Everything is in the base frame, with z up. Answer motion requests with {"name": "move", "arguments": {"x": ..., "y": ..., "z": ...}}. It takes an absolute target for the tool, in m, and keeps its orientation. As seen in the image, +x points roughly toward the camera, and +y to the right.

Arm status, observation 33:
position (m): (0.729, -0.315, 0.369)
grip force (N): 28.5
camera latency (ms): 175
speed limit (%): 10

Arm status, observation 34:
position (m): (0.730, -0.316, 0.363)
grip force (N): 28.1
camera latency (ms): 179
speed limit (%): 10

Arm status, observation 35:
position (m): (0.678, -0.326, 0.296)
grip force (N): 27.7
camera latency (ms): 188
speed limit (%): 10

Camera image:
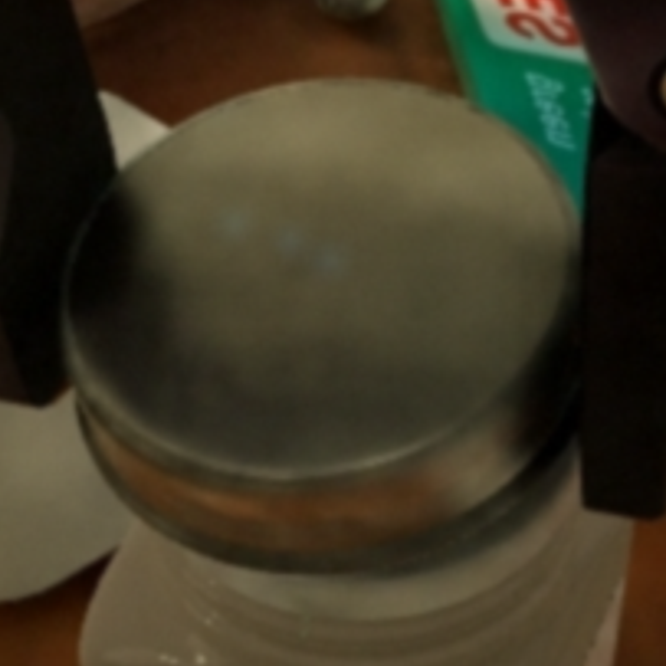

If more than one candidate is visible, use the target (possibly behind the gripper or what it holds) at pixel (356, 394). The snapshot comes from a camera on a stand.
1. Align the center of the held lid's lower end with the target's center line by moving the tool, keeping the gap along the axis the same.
{"name": "move", "arguments": {"x": 0.678, "y": -0.324, "z": 0.296}}
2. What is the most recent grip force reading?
27.7 N
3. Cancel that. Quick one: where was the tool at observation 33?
(0.729, -0.315, 0.369)
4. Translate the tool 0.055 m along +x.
{"name": "move", "arguments": {"x": 0.733, "y": -0.326, "z": 0.296}}
